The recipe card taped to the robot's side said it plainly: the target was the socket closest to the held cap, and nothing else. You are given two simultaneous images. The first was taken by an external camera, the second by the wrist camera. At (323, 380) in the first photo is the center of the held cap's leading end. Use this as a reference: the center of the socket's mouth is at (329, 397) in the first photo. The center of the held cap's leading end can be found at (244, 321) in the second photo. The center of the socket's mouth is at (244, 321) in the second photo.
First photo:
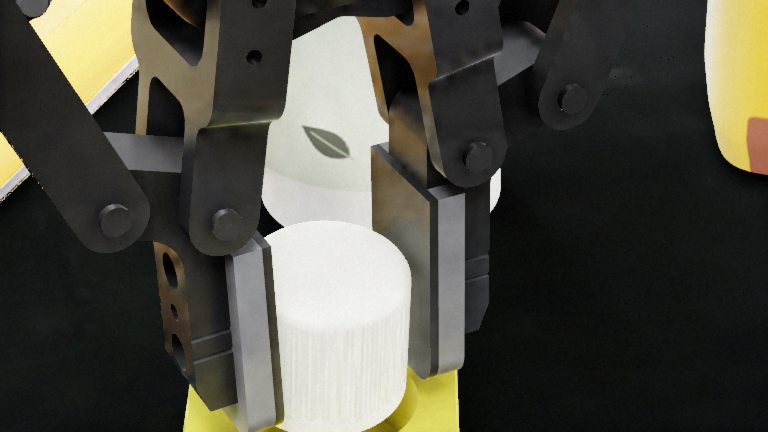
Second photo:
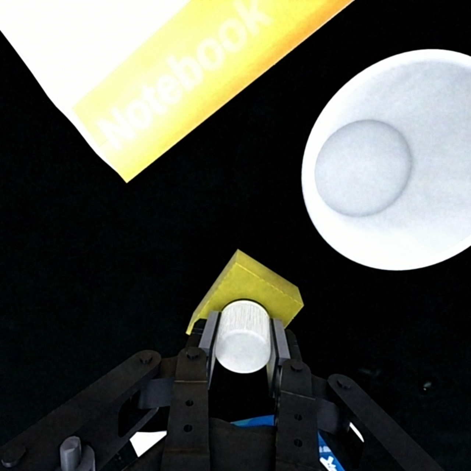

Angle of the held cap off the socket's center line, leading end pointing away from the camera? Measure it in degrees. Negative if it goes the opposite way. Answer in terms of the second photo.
-6
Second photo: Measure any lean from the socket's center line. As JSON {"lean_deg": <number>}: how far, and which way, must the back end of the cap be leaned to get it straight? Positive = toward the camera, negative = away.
{"lean_deg": 6}
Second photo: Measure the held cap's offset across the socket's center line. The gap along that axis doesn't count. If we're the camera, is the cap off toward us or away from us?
toward us
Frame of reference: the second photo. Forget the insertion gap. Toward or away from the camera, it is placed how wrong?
Too much toward the camera
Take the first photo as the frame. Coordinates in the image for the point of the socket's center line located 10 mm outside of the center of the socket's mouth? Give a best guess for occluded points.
(328, 351)
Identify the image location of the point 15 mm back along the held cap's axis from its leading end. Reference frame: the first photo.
(325, 316)
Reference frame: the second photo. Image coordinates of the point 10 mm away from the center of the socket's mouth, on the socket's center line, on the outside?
(244, 331)
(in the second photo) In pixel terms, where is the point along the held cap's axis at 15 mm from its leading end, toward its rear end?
(243, 339)
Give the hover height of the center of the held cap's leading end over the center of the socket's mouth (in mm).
3
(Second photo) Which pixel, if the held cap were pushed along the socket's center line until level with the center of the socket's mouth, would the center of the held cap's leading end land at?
(244, 318)
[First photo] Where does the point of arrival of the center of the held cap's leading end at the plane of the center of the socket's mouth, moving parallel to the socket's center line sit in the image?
(324, 391)
